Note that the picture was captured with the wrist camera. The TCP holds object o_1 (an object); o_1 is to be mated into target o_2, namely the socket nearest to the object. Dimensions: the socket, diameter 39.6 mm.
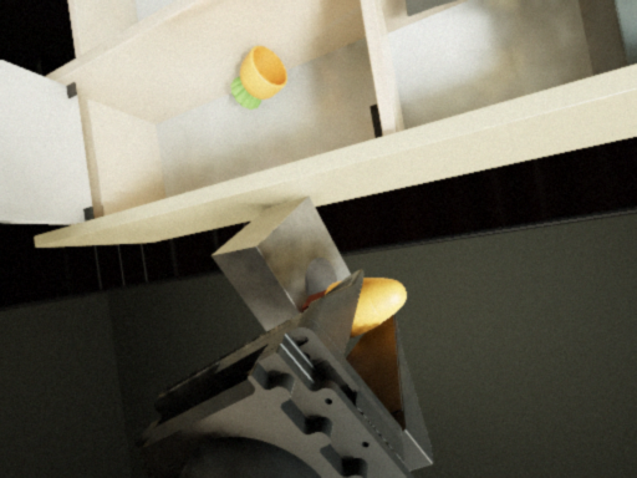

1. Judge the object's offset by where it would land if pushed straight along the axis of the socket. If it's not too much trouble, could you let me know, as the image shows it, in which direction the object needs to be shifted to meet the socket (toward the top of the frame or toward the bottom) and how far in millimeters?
Toward the top of the frame, 25.1 mm
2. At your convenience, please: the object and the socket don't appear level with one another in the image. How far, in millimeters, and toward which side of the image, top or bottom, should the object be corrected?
Toward the top, 25.1 mm
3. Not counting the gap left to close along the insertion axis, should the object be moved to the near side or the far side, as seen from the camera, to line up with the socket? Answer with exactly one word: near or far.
far
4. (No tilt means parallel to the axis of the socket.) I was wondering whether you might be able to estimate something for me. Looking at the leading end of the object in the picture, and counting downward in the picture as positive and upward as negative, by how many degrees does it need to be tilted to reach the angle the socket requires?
-13°
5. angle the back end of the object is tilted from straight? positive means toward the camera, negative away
+4°
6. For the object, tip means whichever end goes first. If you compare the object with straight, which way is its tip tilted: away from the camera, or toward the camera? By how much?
Away from the camera, 4 degrees
